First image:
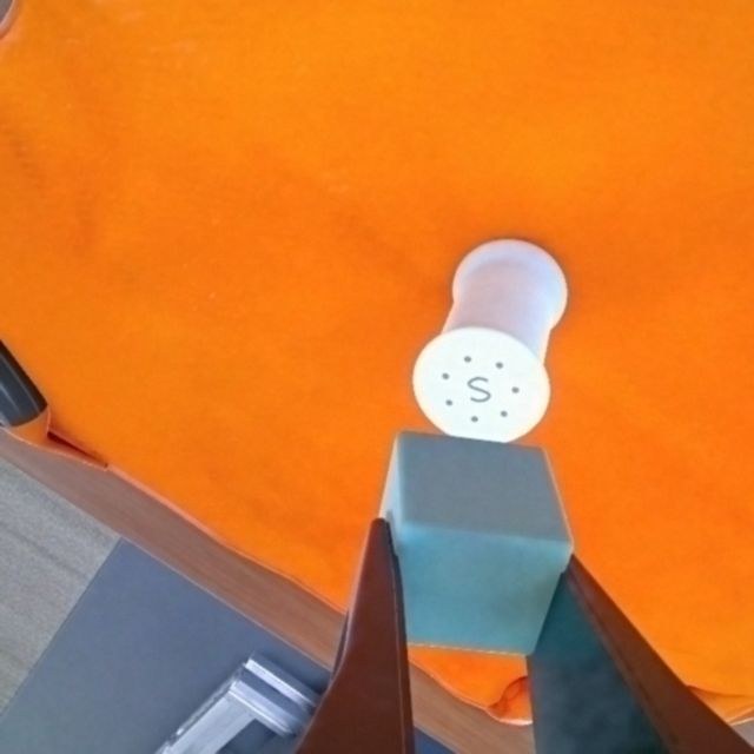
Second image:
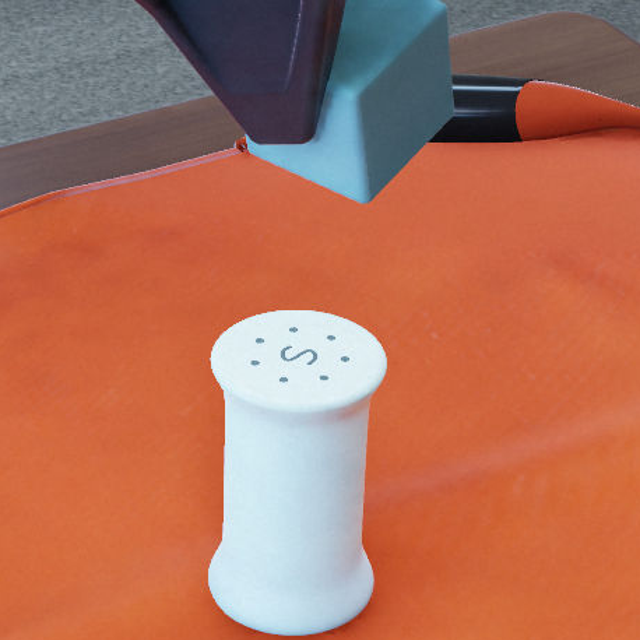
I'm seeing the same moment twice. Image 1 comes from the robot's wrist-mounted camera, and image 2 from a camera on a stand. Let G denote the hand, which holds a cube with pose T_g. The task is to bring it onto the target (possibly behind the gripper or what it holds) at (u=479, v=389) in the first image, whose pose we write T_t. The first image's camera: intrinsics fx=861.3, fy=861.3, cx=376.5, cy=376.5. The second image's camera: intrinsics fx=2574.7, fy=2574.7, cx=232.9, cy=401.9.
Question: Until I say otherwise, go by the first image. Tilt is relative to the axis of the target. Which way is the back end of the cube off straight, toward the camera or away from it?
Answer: Toward the camera, by 3°.
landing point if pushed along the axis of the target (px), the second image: (340, 380)
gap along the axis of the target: 45.8 mm
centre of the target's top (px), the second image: (298, 355)
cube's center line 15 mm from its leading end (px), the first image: (466, 557)
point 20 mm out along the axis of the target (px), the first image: (462, 444)

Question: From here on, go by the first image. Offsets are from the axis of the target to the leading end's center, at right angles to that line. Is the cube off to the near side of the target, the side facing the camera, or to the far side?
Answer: near
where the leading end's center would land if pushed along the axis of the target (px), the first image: (496, 354)

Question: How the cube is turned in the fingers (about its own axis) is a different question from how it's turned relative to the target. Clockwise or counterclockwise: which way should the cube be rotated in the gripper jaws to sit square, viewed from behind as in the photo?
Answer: Counterclockwise

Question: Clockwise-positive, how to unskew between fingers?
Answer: -2°

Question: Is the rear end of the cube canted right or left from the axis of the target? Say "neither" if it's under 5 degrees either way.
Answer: right

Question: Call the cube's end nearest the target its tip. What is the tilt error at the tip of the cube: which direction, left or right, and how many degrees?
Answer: Left, 15°
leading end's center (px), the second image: (351, 135)
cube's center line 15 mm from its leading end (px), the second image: (343, 61)
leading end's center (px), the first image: (457, 492)
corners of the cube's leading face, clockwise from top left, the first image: (397, 425), (547, 444), (511, 552), (373, 537)
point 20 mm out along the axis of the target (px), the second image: (302, 252)

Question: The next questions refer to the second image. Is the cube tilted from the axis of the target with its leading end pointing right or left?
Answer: right

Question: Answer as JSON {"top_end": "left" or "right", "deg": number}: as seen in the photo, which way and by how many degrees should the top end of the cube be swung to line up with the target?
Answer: {"top_end": "right", "deg": 7}

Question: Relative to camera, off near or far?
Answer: Near
